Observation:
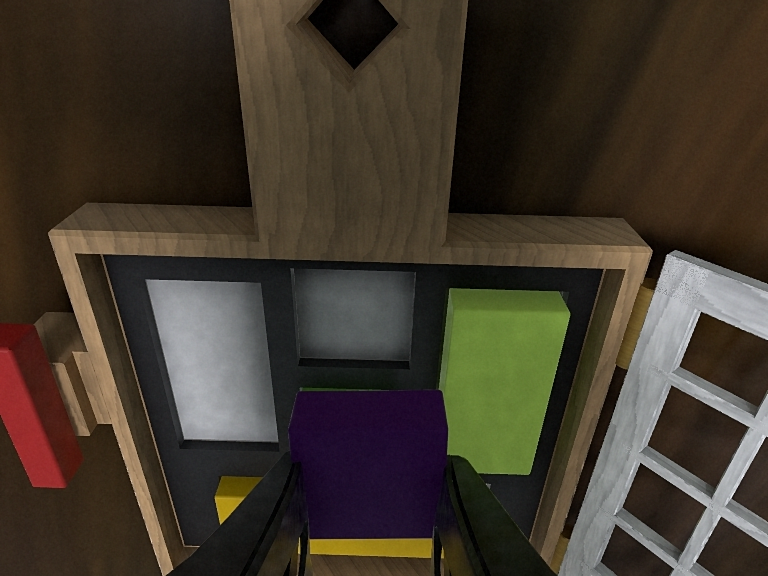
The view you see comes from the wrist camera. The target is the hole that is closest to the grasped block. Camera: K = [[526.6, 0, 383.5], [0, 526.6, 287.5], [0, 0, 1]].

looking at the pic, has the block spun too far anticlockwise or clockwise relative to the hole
anticlockwise

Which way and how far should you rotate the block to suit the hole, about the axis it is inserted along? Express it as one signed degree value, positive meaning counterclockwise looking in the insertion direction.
-2°

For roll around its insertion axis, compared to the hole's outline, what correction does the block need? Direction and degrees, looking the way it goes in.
Clockwise 2°

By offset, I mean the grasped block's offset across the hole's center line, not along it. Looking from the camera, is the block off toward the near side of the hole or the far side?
Far side

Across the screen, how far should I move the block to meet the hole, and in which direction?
6 mm to the left

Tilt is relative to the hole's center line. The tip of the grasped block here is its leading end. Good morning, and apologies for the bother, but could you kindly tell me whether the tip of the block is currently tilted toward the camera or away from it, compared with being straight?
Away
